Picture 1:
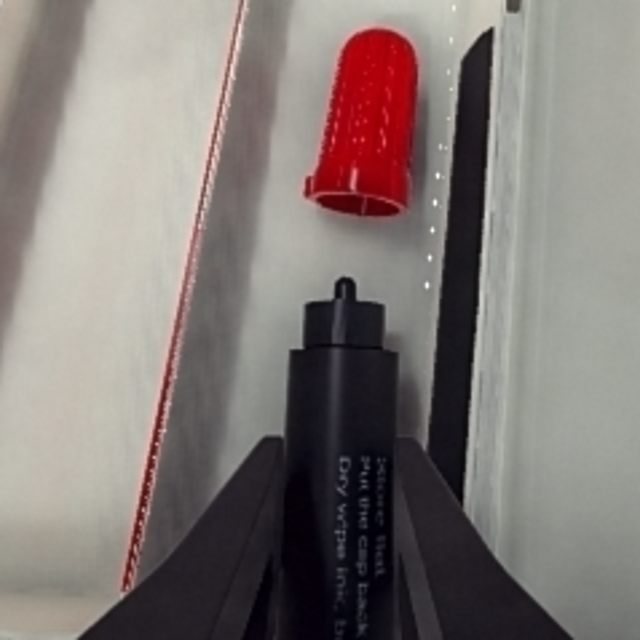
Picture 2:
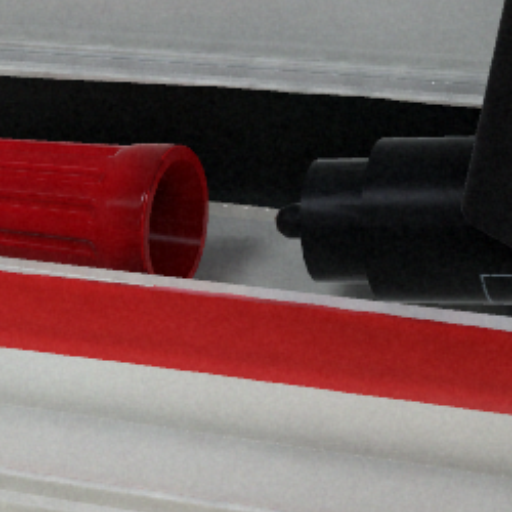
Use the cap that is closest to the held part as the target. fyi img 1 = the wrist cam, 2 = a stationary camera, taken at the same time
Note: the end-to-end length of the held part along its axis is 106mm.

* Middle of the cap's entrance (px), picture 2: (177, 223)
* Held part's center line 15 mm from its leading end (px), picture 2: (405, 221)
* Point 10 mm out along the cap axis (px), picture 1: (350, 260)
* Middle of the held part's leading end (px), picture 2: (276, 221)
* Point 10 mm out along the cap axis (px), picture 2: (256, 232)
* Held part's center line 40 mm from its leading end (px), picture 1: (338, 540)

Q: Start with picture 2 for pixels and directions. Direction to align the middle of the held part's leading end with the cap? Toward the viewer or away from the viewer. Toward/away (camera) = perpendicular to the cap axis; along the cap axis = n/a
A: Away
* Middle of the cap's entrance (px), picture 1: (358, 205)
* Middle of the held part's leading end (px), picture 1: (345, 275)
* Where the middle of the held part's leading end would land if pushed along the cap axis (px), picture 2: (171, 210)
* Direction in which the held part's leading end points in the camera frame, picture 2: [-0.93, -0.01, 0.36]
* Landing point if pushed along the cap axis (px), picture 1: (356, 202)

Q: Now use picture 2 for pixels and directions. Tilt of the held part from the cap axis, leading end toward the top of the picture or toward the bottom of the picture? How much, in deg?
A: Down, 6 degrees

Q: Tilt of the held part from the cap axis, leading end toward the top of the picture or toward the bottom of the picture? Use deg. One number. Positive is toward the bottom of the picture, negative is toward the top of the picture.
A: 6

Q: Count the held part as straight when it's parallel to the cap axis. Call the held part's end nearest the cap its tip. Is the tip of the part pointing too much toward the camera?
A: Yes

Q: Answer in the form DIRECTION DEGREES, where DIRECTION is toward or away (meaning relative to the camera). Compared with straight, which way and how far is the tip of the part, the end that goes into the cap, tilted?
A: toward 3

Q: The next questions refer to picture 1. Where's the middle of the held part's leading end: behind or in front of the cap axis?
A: In front

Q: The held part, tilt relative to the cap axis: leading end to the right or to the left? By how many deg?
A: Left, 6 degrees
